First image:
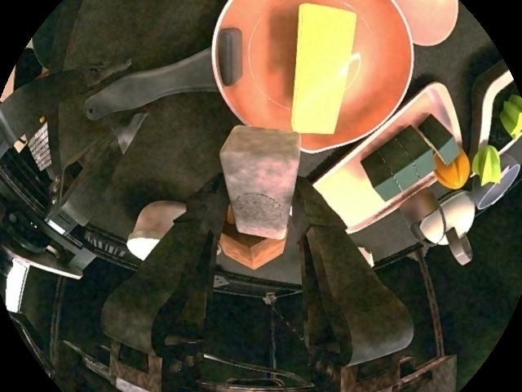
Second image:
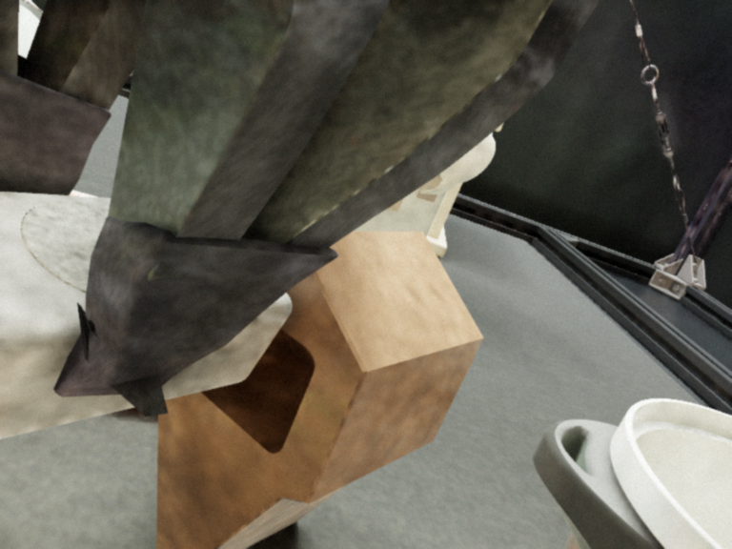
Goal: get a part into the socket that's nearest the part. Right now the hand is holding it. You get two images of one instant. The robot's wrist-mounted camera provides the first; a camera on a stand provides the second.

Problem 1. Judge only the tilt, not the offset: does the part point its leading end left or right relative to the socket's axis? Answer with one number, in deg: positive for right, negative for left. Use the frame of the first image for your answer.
0

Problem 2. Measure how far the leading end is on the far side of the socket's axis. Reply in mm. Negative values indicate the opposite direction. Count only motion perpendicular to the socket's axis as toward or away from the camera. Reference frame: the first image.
-11.9

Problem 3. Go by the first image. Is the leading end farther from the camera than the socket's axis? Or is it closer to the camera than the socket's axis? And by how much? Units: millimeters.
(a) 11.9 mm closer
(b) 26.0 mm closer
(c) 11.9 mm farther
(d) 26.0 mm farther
a

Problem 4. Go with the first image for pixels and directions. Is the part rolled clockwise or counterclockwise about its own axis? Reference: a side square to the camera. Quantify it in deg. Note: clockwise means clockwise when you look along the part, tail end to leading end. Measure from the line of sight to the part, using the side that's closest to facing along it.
Clockwise, 12°

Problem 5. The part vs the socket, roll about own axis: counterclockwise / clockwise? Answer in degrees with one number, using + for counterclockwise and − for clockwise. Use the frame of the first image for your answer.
-13
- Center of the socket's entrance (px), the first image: (250,209)
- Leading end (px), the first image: (263,222)
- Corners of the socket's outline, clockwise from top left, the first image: (229,197), (272,195), (274,222), (226,224)
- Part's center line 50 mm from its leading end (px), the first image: (262,165)
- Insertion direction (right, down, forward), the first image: [0.01, 0.62, 0.79]
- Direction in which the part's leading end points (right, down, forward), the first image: [0.01, 0.61, 0.79]
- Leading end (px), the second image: (229,291)
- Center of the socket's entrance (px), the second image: (242,364)
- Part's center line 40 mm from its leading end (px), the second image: (26,307)
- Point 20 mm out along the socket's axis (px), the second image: (157,383)
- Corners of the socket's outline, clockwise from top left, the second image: (208,274), (319,358), (277,460), (176,370)
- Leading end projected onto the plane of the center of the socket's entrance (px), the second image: (233,290)
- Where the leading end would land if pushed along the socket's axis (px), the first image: (263,223)
